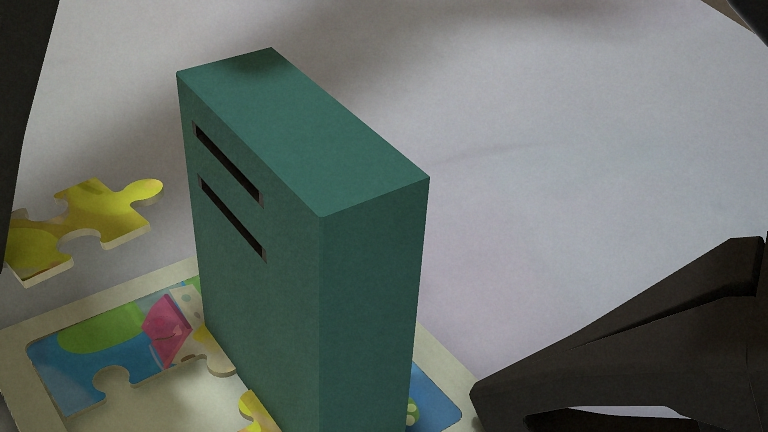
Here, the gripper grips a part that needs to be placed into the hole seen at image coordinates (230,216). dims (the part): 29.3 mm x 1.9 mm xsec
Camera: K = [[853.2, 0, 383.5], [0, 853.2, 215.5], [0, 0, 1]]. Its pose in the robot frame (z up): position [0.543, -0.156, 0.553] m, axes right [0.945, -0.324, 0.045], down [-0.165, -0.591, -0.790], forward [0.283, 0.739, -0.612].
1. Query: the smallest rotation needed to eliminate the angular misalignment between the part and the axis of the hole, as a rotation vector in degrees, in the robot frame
[-1, 3, -5]
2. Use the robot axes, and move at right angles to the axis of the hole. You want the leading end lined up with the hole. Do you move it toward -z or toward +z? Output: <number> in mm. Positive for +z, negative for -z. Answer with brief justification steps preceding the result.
Move toward the bottom of the picture ≈ 12.2 mm, along [0.17, -0.60, -0.78]
Move away from the viewer ≈ -14.9 mm, along [-0.22, 0.75, -0.62]
z: 12.2 × -0.78 + -14.9 × -0.62 = -0.3 mm
Answer: -0.3
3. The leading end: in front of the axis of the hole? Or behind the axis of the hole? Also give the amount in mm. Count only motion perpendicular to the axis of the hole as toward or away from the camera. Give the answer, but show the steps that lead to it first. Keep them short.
Leading end at [161, 184], hole at [230, 216]
Gap along the axis ≈ 8.6 mm
Pushed straight in, it lands at [194, 174]
Its miss has a component of 19.7 px away from the viewer
Scale that way ≈ 1.32 px/mm
Offset = 19.7 / 1.32 = 14.9 mm
Answer: Behind, 14.9 mm
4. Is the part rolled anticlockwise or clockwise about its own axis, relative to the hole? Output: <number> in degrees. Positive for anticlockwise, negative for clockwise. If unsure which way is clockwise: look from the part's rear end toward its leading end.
+8
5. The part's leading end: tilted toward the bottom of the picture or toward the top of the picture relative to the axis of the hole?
Up
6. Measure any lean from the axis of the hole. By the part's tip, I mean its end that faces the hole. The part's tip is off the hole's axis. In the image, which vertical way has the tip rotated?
Up
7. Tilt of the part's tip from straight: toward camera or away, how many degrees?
Away, 2°
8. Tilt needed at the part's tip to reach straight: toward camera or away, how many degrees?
Toward, 2°
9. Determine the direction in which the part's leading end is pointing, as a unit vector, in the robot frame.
[0.93, 0.37, 0.05]
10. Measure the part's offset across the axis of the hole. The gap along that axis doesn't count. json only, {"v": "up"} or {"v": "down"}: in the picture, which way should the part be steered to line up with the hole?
{"v": "down"}
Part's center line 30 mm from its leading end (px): [41, 237]
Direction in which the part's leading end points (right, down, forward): [0.76, -0.41, 0.50]
